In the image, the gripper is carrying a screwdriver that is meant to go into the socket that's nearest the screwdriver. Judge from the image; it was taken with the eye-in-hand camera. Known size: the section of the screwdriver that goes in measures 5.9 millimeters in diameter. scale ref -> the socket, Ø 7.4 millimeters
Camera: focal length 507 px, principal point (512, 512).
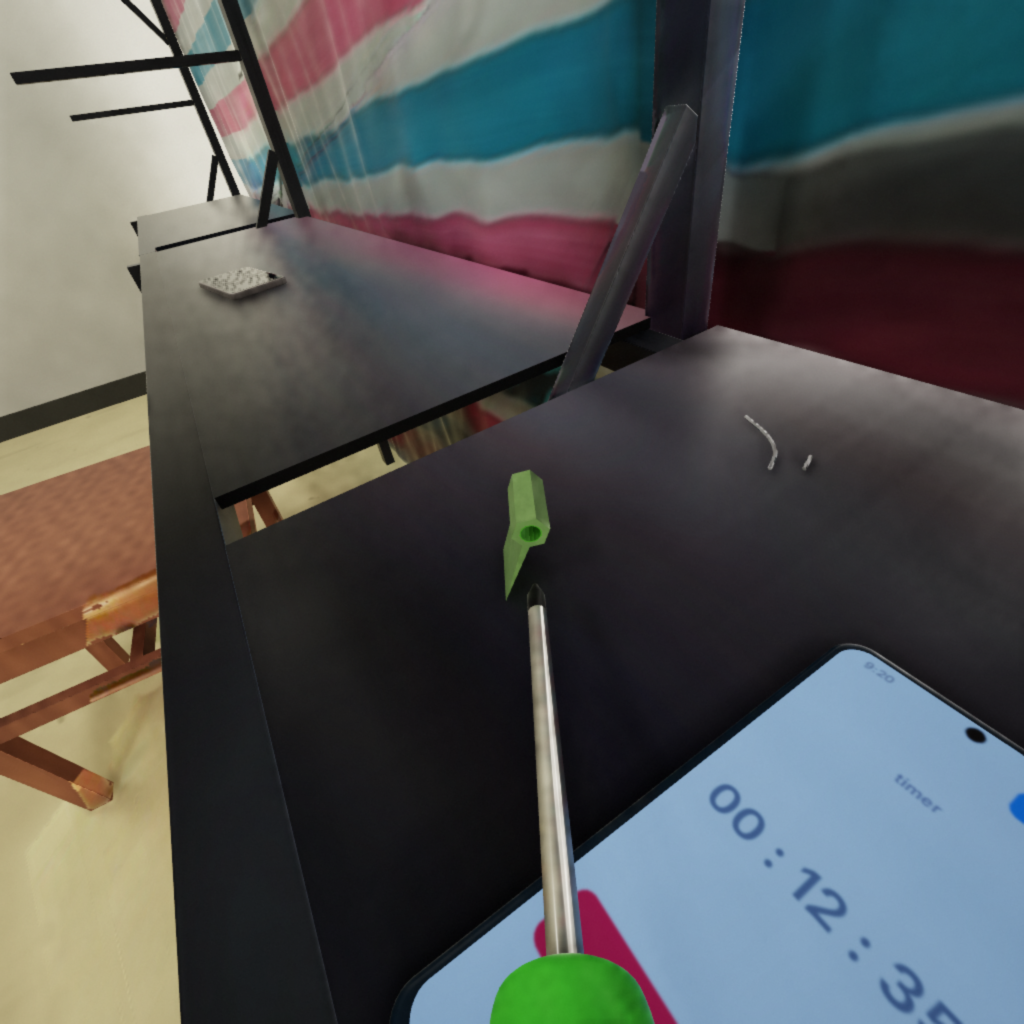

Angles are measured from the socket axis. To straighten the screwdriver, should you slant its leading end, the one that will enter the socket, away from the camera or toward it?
toward
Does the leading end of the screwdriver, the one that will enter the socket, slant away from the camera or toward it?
away
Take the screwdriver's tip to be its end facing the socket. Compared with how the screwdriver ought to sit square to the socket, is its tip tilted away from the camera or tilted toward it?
Away from the camera
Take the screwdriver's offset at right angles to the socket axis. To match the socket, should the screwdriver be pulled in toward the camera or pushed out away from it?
Pulled in
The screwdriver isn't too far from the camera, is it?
Yes, it is.
